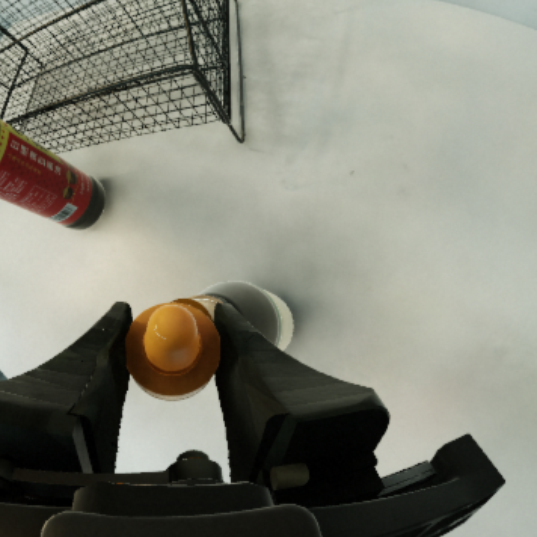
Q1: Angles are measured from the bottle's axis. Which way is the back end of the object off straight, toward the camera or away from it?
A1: Toward the camera, by 27°.
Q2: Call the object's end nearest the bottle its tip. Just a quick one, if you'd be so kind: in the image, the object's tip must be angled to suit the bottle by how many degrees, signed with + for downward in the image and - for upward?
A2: -13°
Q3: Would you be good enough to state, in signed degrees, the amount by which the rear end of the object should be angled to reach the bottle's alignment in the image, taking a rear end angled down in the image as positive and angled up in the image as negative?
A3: +13°
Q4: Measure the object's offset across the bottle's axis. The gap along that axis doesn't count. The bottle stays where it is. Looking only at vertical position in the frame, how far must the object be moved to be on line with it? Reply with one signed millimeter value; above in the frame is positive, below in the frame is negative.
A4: +10.1 mm
